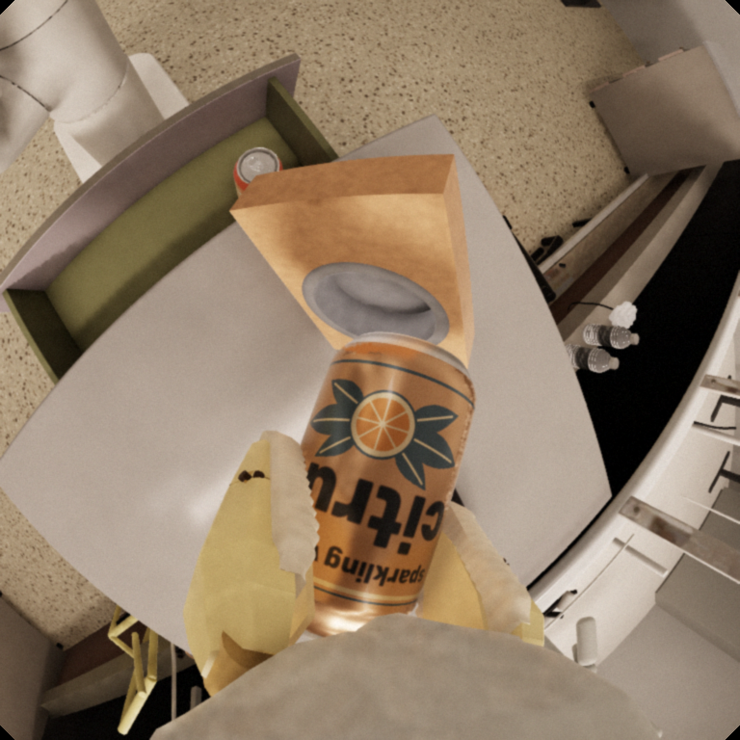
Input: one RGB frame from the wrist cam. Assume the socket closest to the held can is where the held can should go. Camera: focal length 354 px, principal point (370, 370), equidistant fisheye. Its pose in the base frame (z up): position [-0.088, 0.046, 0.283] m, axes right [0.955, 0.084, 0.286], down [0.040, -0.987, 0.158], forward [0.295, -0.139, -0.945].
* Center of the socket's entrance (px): (373, 313)
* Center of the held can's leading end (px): (410, 360)
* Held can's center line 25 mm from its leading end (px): (394, 413)
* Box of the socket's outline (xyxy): [313, 271, 436, 345]
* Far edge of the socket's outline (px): (368, 339)
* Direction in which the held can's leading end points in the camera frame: [0.30, -0.91, 0.30]
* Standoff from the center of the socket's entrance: 2.77 cm
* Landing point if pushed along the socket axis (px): (424, 309)
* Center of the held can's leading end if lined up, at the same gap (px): (357, 359)
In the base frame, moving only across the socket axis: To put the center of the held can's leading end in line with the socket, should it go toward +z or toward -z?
-z
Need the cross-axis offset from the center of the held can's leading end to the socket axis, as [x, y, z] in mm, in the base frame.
[-17.6, -3.7, -24.1]
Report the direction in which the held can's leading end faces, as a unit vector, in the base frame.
[0.34, 0.88, -0.34]
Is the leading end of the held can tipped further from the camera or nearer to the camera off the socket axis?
Nearer
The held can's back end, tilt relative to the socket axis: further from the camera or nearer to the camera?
Further
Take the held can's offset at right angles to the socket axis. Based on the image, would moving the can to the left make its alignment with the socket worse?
No
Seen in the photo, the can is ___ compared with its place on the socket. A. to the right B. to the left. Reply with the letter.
A
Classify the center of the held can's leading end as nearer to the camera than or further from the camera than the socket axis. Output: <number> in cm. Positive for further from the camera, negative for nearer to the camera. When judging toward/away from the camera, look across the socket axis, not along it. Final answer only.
-1.86
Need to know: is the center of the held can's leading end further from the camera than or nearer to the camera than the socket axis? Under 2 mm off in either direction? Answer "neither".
Nearer
